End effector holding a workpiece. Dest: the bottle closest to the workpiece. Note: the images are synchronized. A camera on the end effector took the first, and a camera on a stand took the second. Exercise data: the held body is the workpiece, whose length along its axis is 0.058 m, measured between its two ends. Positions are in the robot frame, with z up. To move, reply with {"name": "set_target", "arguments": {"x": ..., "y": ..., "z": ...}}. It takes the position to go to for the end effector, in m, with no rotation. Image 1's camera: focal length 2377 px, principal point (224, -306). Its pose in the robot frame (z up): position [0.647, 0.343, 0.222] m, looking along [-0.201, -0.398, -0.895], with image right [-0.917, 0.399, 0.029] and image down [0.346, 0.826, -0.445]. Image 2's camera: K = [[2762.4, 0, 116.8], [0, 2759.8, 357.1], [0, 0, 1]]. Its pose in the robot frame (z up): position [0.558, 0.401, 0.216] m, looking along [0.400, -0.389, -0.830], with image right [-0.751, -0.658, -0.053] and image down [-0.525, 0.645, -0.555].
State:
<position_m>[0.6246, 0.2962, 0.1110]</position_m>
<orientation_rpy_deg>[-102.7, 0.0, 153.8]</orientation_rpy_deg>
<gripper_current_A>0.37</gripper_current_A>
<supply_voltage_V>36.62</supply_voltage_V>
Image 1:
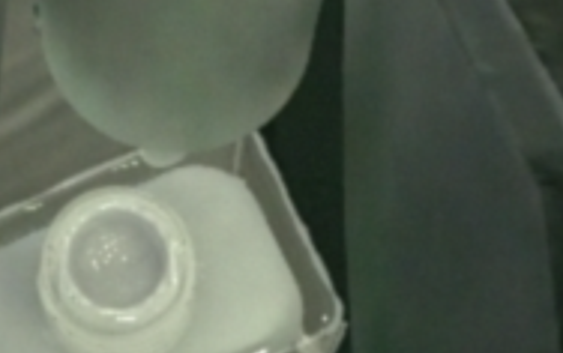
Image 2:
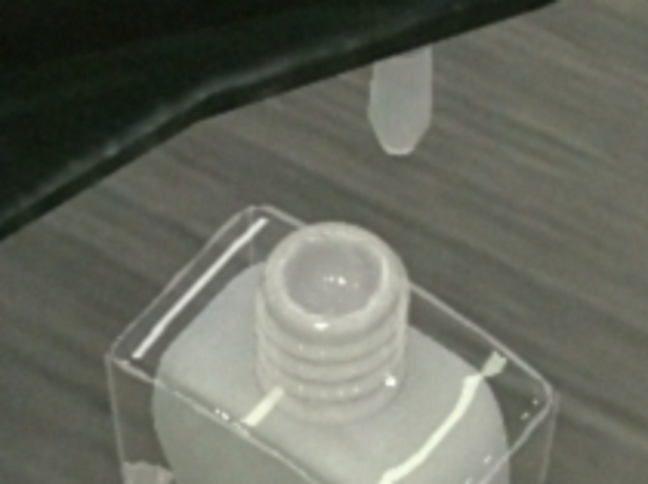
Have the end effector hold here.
{"name": "set_target", "arguments": {"x": 0.6246, "y": 0.2962, "z": 0.1110}}
